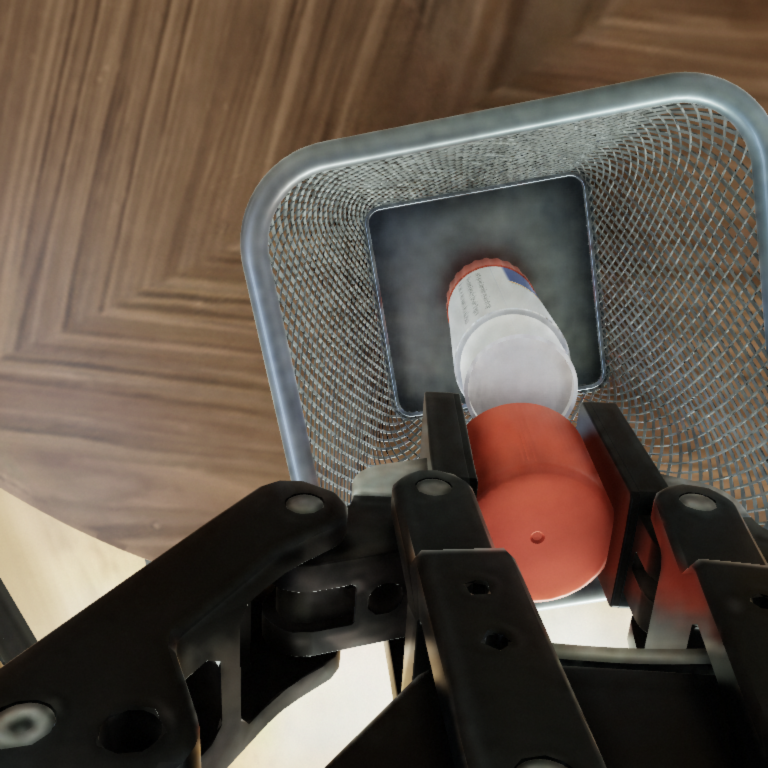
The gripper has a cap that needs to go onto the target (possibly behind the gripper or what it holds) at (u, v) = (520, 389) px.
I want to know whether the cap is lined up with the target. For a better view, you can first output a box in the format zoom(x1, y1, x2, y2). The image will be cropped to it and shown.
zoom(290, 220, 640, 570)
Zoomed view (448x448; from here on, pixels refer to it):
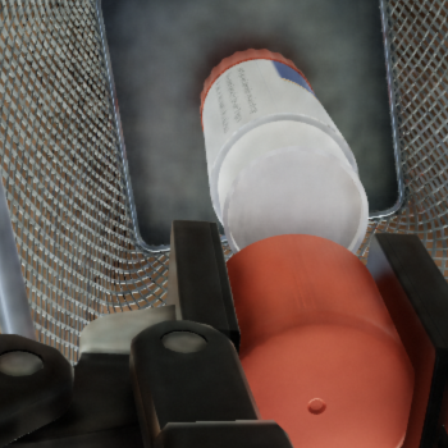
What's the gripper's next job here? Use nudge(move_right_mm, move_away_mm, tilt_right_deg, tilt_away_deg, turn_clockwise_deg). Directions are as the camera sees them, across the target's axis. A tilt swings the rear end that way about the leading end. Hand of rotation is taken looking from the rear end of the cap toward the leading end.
nudge(5.2, -10.3, 0, -6, 0)
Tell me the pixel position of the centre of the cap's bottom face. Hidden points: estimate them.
(290,315)
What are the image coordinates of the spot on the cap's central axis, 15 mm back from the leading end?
(304,364)
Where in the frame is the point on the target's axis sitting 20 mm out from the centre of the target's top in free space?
(309,256)
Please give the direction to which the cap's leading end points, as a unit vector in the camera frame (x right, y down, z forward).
[0.01, -0.37, 0.93]
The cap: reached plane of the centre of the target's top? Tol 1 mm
no
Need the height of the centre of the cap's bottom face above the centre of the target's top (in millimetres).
14 mm
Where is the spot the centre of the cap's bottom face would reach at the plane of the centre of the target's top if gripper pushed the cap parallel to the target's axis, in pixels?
(282,284)
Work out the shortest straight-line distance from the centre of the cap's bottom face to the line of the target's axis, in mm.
12 mm
